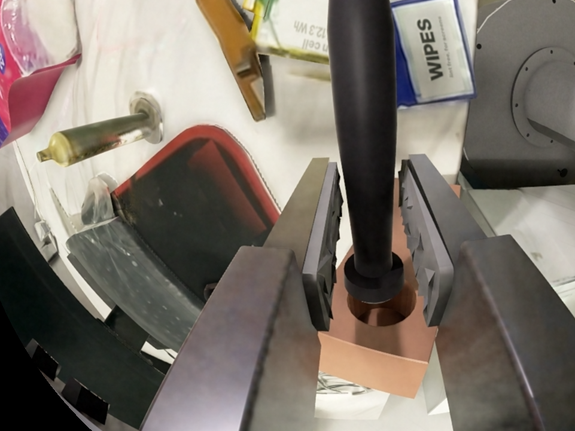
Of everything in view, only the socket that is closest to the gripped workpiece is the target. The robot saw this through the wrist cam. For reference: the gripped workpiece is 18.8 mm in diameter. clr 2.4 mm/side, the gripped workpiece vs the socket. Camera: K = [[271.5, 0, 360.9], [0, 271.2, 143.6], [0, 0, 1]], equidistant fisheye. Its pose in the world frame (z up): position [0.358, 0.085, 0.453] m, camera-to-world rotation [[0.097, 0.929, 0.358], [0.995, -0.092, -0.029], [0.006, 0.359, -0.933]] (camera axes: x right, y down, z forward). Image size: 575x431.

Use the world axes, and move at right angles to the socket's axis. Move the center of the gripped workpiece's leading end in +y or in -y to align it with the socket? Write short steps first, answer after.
Move right ≈ 2.3 mm, along [0.05, 1.00, 0.04]
Move away from the camera ≈ 0.7 mm, along [0.00, 0.04, -1.00]
y: 2.3 × 1.0 + 0.7 × 0.04 = 2.3 mm
=> +y
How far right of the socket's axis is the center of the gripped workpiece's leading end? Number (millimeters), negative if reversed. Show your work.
Leading end at (374, 284), socket at (381, 297)
Gap along the axis ≈ 8.6 mm
Pushed straight in, it lands at (374, 299)
Its miss has a component of 6.8 px left
Scale that way ≈ 2.95 px/mm
Offset = 6.8 / 2.95 = 2.3 mm
=> -2.3
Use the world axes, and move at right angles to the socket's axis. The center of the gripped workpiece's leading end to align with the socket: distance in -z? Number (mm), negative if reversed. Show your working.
Move right ≈ 2.3 mm, along [0.05, 1.00, 0.04]
Move away from the camera ≈ 0.7 mm, along [0.00, 0.04, -1.00]
z: 2.3 × 0.04 + 0.7 × -1.0 = -0.6 mm
=> 0.6
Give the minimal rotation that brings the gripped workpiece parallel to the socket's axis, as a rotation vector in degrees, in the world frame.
[0, 1, -1]
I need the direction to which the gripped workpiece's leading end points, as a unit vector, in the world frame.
[1.00, -0.04, 0.03]
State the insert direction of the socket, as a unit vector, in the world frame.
[1.00, -0.05, 0.00]
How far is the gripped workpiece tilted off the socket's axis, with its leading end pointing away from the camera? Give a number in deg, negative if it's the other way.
-1
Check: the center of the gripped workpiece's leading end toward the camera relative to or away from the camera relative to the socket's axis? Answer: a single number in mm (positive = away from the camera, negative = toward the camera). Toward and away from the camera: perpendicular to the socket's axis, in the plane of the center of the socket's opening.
-0.7
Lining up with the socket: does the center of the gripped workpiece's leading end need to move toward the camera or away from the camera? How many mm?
0.7 mm away
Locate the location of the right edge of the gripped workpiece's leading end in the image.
(402, 283)
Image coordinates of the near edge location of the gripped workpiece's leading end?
(374, 306)
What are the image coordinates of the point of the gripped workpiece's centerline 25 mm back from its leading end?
(371, 223)
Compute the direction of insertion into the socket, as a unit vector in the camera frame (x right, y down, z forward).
[0.05, 0.93, 0.36]
